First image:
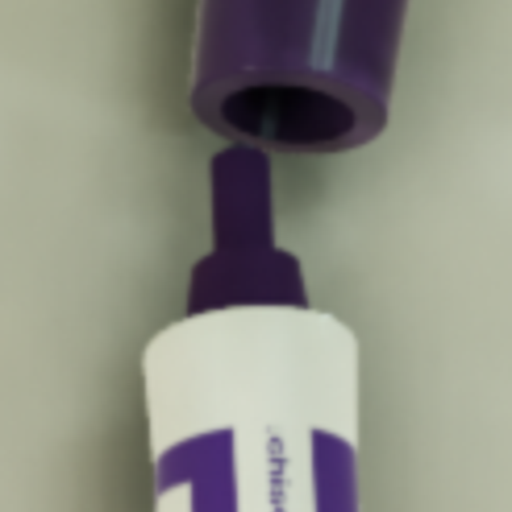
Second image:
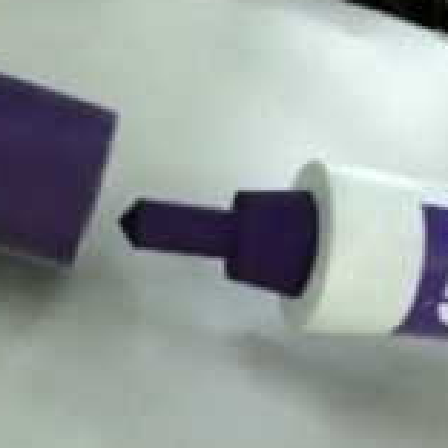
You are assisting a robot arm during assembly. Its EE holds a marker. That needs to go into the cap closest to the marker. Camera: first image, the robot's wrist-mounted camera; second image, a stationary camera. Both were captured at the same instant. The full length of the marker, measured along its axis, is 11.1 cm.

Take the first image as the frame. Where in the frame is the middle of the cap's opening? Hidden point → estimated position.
(287, 114)

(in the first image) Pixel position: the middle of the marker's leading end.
(238, 140)

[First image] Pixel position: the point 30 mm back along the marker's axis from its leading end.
(255, 474)

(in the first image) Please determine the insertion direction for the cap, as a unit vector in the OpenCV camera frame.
[0.15, -0.98, 0.14]

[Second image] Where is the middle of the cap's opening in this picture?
(97, 191)

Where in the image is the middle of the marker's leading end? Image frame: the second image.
(115, 220)

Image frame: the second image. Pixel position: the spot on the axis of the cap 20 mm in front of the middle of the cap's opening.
(283, 250)

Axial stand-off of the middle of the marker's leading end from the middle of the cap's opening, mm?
2.6 mm

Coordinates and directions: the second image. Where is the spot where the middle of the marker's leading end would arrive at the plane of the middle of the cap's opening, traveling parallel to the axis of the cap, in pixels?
(90, 212)

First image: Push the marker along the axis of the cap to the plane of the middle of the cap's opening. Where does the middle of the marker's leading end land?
(242, 111)

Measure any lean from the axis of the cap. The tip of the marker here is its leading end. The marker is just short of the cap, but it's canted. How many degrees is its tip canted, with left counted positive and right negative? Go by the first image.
+10°

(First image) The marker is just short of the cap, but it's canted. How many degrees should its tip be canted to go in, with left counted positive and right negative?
-10°

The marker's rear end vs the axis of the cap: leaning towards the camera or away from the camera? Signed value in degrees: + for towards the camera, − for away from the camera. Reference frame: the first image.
+6

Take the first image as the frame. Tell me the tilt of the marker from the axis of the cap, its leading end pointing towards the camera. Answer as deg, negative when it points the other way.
-6

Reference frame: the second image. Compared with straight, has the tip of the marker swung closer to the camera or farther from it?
closer

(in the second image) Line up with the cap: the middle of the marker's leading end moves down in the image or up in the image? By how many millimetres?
up, 2.2 mm
